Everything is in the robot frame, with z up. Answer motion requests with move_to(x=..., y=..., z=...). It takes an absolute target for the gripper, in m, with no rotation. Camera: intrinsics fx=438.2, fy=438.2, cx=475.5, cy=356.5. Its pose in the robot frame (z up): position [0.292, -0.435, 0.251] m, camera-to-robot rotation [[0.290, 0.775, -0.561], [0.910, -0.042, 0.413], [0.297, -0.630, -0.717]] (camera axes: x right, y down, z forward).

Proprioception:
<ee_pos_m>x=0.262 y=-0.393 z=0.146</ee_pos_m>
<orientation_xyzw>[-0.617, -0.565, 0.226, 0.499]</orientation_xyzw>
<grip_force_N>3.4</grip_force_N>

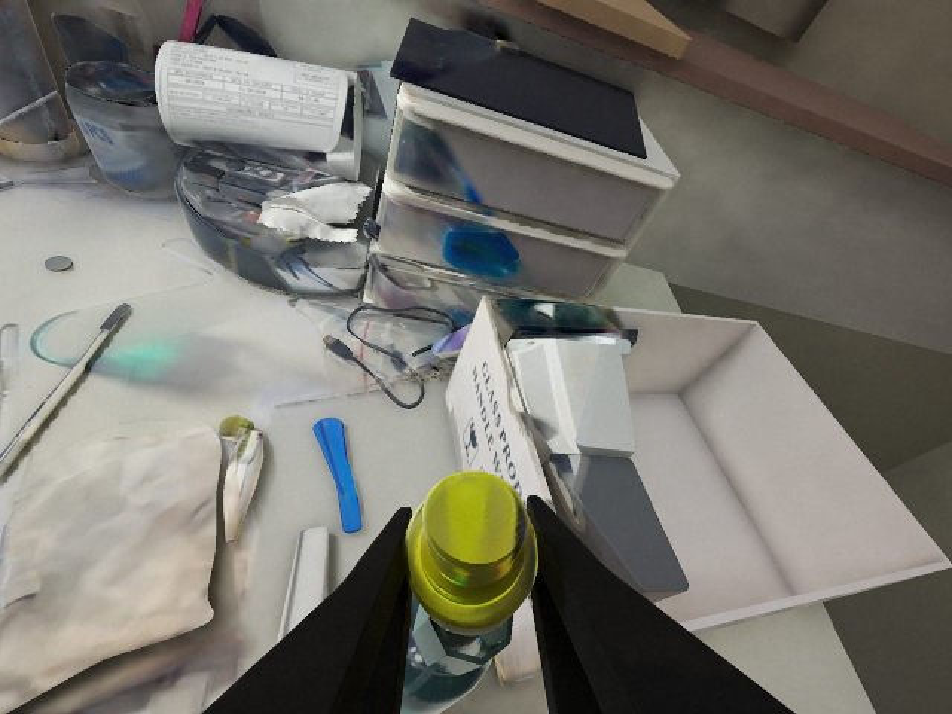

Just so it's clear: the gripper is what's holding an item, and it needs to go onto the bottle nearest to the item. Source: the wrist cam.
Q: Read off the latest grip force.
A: 3.4 N
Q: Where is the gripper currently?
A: x=0.262 y=-0.393 z=0.146
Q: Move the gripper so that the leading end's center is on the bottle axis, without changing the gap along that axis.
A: move_to(x=0.270, y=-0.391, z=0.146)
